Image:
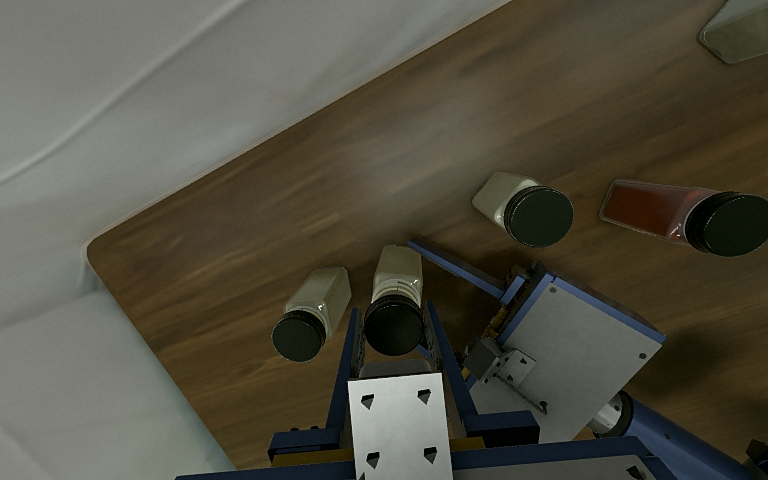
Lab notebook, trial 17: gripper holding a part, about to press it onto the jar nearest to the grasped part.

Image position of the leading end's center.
[393, 320]
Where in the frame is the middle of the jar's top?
[395, 309]
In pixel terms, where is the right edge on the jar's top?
[418, 312]
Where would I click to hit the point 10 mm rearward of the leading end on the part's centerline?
[394, 328]
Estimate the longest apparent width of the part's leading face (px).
59 px
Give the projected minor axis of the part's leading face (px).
52 px
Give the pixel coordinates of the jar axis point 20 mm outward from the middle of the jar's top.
[393, 323]
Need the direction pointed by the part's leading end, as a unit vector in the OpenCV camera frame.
[-0.02, -0.27, 0.96]
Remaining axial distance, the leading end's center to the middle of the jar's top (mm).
17.5 mm
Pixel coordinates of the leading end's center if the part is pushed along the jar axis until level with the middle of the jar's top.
[395, 308]
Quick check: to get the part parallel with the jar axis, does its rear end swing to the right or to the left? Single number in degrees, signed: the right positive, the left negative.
-7
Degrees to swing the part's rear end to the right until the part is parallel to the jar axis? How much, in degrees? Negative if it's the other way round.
-7
